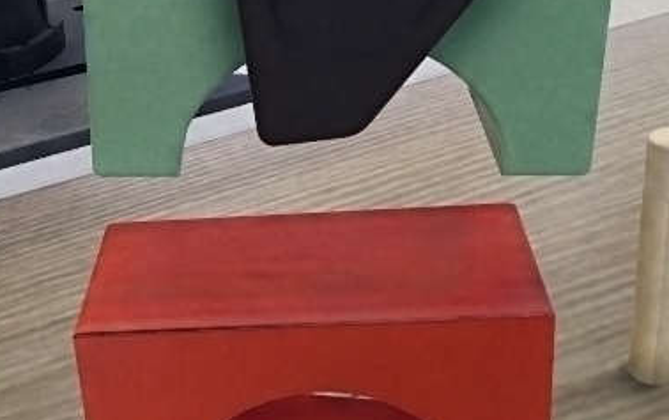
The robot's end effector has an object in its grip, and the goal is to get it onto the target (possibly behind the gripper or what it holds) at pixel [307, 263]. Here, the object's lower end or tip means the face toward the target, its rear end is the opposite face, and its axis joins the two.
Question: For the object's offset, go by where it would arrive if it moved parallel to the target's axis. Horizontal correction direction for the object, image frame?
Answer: left

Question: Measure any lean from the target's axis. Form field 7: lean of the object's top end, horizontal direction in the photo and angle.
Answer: Right, 3.5°

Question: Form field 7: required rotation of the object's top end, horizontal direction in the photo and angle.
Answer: Left, 3.5°

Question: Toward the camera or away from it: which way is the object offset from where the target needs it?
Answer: Away

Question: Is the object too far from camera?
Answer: Yes
